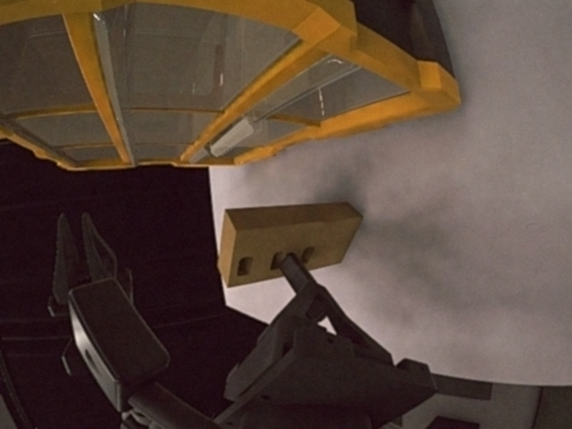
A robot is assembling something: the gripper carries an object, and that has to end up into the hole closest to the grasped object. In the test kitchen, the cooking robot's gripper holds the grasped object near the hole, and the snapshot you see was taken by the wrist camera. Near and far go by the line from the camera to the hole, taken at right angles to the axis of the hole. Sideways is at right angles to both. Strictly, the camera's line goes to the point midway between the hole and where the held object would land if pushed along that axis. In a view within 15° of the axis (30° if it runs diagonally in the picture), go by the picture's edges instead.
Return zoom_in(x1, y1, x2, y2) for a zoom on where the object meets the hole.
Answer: zoom_in(260, 220, 360, 320)
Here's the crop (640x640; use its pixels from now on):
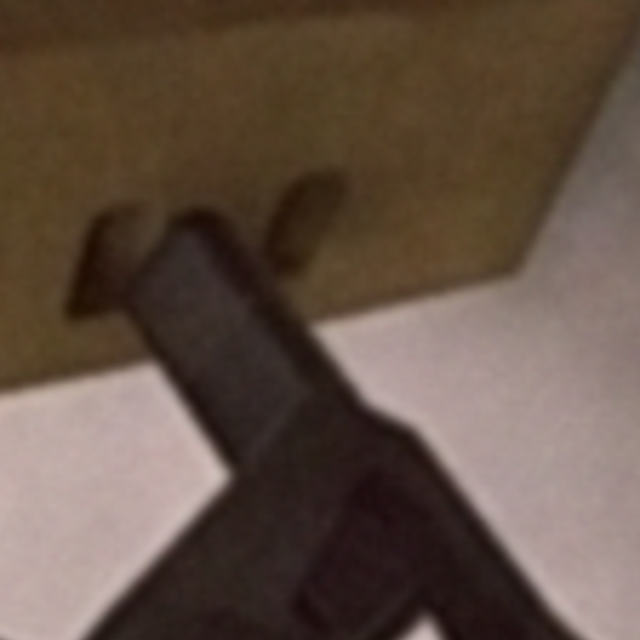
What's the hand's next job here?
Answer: Roll the object 26° counterclockwise, as seen from its rear end. Shift the object 6 mm left and 5 mm towards the camera. Then slide it straight in.
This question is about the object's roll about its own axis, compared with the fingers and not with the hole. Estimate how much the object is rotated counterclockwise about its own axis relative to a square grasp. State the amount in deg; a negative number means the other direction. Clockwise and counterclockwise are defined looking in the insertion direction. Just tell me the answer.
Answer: -9
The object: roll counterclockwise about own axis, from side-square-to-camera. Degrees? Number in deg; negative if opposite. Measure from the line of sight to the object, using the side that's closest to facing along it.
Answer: 27
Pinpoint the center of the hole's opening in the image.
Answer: (113, 263)
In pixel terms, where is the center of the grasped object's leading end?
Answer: (168, 254)
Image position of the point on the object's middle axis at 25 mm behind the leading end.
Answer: (266, 395)
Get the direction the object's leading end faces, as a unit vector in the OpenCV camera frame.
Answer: [-0.46, -0.57, 0.68]
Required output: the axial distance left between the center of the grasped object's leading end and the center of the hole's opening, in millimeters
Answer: 0
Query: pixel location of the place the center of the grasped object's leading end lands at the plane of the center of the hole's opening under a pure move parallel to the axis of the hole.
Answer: (167, 253)
